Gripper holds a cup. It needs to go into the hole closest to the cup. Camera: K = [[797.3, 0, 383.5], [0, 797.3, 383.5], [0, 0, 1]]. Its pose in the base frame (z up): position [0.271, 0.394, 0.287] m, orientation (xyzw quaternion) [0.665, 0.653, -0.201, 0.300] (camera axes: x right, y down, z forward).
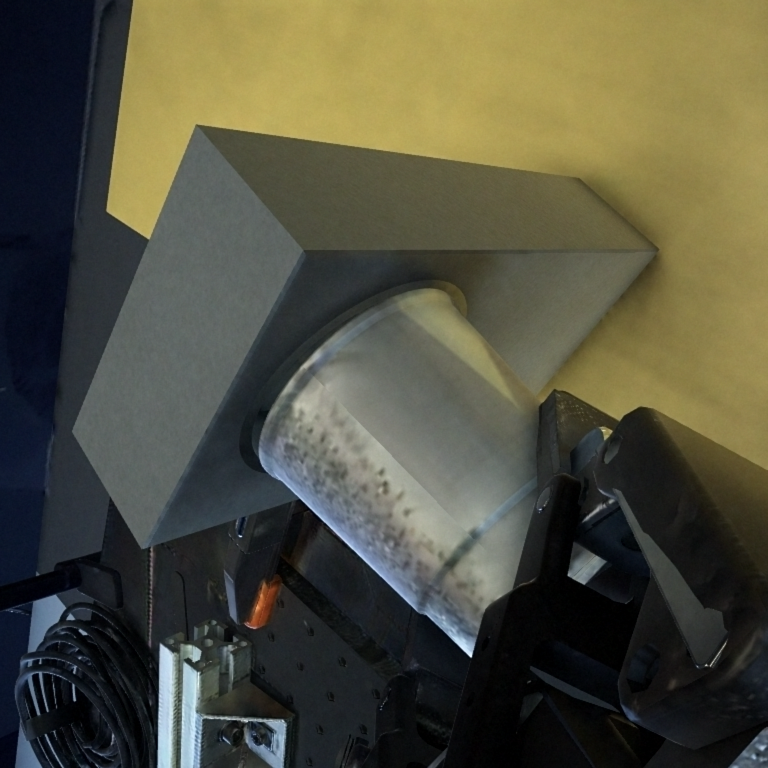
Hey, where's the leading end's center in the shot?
[362, 386]
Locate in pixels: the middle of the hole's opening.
[359, 383]
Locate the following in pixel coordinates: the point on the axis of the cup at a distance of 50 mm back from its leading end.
[496, 526]
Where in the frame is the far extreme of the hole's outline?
[387, 418]
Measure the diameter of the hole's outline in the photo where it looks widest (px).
248 px
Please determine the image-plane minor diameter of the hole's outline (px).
103 px
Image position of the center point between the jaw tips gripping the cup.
[521, 494]
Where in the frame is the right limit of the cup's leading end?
[454, 300]
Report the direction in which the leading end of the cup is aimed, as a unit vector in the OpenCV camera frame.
[-0.64, -0.66, 0.39]
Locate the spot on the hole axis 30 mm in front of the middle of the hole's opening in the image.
[426, 465]
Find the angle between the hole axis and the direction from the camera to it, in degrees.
66°
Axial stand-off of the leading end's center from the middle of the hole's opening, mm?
5.0 mm
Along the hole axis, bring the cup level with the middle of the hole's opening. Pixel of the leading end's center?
[351, 372]
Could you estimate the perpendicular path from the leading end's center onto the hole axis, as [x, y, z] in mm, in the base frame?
[3.9, -3.7, -6.8]
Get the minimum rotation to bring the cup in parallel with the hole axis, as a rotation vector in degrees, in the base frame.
[2, -2, -3]
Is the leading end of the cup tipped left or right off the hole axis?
Left
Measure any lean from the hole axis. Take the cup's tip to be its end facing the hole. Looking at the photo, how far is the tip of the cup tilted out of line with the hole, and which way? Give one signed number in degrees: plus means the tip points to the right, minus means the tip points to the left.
-4°
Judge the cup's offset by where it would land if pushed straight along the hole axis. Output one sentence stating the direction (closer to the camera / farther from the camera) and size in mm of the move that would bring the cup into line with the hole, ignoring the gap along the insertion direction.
Move it 8.7 mm farther from the camera.
